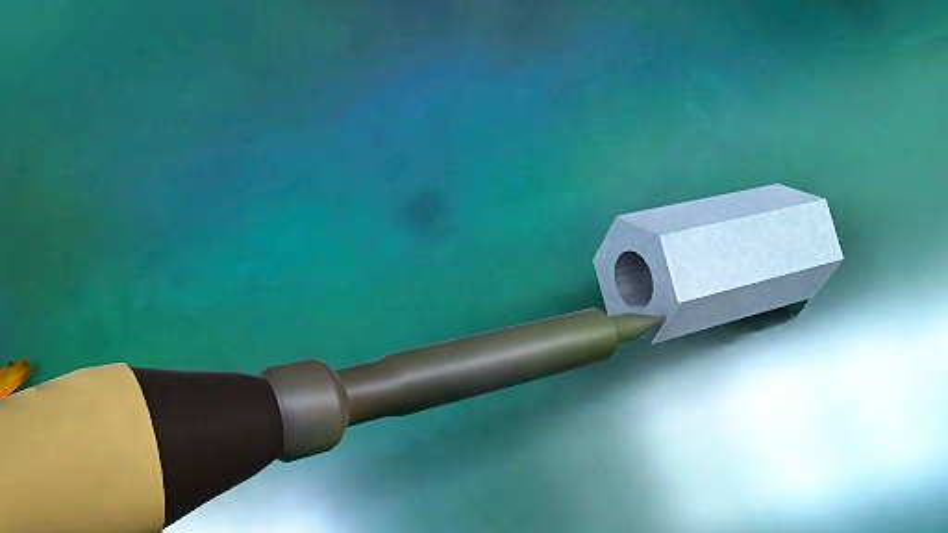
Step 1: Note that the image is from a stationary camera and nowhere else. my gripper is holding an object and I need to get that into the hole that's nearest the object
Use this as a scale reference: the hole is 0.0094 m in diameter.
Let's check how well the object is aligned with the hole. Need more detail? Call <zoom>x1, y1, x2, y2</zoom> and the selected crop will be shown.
<zoom>500, 150, 770, 420</zoom>
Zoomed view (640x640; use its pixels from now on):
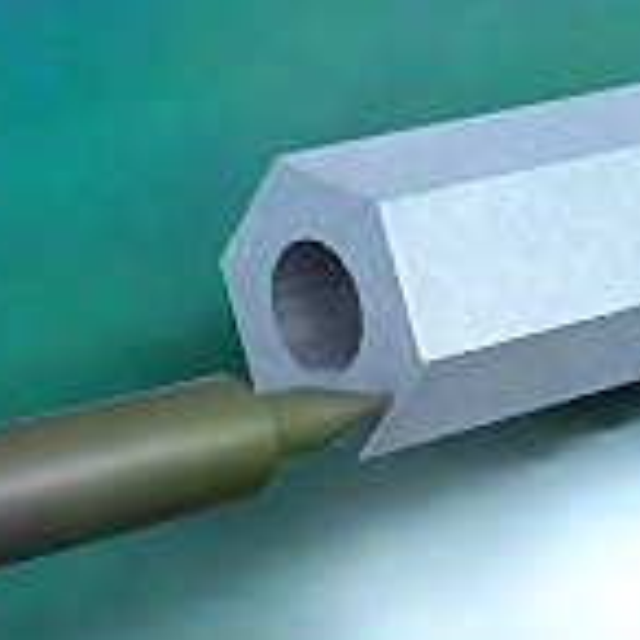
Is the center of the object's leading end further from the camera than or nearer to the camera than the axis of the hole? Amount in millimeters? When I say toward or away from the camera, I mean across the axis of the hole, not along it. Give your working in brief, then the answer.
Leading end at (372, 402), hole at (315, 308)
Gap along the axis ≈ 1.4 mm
Pushed straight in, it lands at (389, 397)
Its miss has a component of 47.9 px nearer to the camera
Scale that way ≈ 9.6 px/mm
Offset = 47.9 / 9.6 = 5.0 mm
=> 5.0 mm nearer
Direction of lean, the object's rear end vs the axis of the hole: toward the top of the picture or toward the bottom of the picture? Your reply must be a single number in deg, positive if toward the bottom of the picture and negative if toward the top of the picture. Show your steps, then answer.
Leading end at (372, 402)
20 mm back along its center line: (128, 463)
If it were straight, that would be at (121, 471)
The difference has a component of 6.7 px toward the top of the picture
At about 16.68 px/mm, that's 6.7 / 16.68 = 0.4 mm
Its rear end leans asin(0.4 / 20) = 1° that way, so its leading end points toward the bottom of the picture
=> -1
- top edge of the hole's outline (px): (296, 239)
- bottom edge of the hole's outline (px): (334, 377)
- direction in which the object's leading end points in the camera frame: [0.83, -0.15, 0.53]
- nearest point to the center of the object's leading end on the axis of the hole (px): (298, 312)
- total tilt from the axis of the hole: 3°
